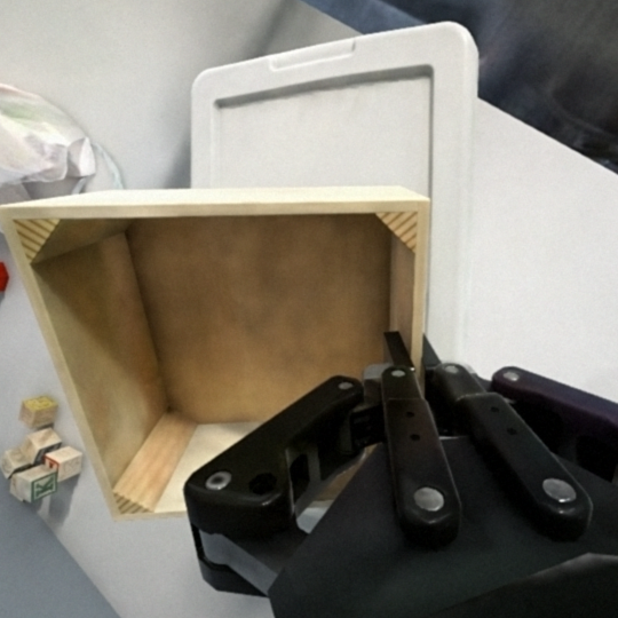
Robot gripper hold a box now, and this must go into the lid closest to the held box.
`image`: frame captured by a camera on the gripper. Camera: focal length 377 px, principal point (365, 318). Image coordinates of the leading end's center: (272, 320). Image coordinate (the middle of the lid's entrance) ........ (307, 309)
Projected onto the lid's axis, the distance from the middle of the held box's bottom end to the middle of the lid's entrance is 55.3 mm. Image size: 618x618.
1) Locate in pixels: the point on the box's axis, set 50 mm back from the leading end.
(253, 370)
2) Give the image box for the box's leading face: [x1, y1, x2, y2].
[107, 185, 400, 429]
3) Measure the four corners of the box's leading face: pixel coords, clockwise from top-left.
(107, 190), (400, 185), (394, 417), (170, 429)
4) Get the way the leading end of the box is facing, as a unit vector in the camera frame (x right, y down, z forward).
[-0.07, -0.39, 0.92]
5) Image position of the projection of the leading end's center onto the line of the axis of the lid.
(257, 314)
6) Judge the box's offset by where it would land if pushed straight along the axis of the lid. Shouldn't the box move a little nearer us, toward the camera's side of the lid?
No
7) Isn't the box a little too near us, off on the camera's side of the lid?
Yes
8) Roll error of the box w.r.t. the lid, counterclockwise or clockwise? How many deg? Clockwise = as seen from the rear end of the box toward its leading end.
0°
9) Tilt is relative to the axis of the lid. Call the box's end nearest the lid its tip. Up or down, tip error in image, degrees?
Up 21°
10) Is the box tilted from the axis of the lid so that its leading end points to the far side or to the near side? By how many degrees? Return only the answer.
Far side, 22°
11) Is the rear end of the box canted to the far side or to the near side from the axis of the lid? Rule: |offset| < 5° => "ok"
Near side
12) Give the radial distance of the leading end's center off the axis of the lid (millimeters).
10 mm
